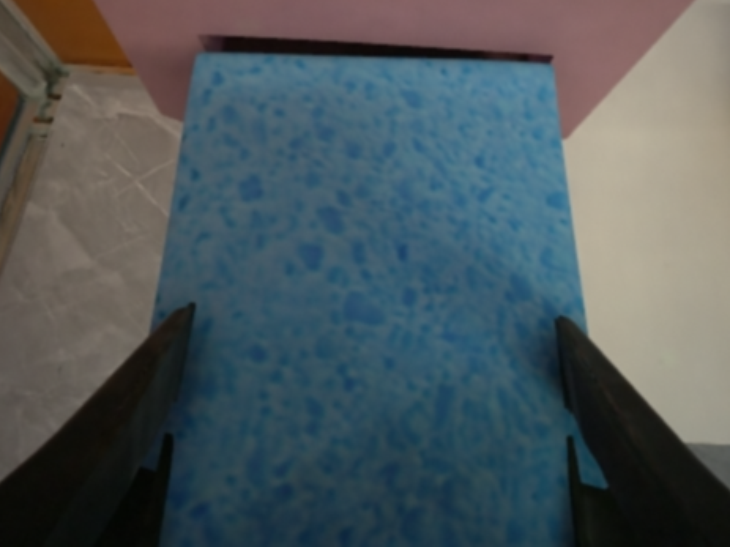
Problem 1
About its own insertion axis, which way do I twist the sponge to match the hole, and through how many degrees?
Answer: Clockwise, through 4 degrees.
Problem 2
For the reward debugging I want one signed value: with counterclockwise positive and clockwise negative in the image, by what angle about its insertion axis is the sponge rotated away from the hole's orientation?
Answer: 4°
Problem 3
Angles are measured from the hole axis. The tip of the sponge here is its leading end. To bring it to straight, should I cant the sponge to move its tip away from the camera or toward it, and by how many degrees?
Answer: Tip away from the camera, 6°
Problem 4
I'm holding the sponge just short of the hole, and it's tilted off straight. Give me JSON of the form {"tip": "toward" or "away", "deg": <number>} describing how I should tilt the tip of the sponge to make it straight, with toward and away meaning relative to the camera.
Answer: {"tip": "away", "deg": 6}
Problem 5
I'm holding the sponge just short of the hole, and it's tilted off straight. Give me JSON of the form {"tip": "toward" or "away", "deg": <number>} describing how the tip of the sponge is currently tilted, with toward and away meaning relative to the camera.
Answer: {"tip": "toward", "deg": 6}
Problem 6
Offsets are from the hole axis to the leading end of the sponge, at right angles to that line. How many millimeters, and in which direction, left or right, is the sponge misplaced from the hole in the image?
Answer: 1 mm, left
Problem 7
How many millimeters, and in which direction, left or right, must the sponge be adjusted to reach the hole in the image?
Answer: 1 mm, right
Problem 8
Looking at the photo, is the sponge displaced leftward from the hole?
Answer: Yes
